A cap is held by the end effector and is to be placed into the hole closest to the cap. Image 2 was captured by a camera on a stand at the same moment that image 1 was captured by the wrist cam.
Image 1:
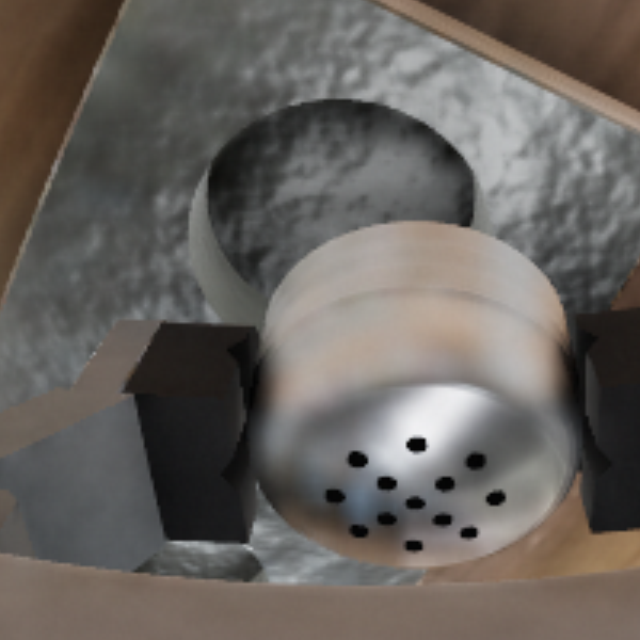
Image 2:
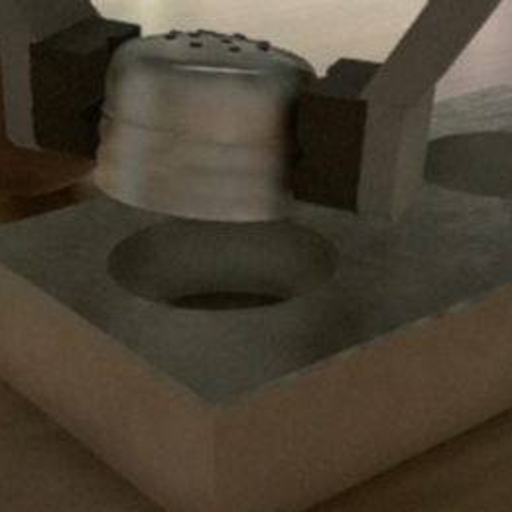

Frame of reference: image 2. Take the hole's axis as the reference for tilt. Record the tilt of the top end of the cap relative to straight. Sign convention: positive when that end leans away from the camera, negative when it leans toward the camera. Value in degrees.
6°
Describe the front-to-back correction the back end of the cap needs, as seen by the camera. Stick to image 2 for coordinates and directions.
Leaning toward the camera
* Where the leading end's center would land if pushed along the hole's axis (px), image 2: (204, 225)
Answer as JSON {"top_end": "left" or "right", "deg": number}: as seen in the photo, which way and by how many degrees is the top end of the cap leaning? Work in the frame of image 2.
{"top_end": "right", "deg": 7}
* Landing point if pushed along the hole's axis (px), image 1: (411, 322)
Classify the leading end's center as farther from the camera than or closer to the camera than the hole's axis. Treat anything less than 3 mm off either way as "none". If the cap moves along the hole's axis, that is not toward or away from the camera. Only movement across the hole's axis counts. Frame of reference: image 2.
Farther
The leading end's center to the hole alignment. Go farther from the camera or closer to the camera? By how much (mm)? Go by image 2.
Closer, 12 mm
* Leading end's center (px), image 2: (203, 187)
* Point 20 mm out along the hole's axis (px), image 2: (219, 123)
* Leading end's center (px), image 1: (415, 349)
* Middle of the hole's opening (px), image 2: (222, 258)
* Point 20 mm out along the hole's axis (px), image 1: (338, 335)
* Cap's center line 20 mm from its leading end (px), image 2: (216, 53)
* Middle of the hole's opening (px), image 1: (339, 245)
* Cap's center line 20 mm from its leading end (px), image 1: (415, 483)
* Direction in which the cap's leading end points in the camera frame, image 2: [-0.10, 0.91, 0.39]
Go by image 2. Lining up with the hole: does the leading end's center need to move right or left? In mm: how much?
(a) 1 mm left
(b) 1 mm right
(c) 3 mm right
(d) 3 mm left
c
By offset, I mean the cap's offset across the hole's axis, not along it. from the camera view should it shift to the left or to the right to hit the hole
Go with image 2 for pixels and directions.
to the right
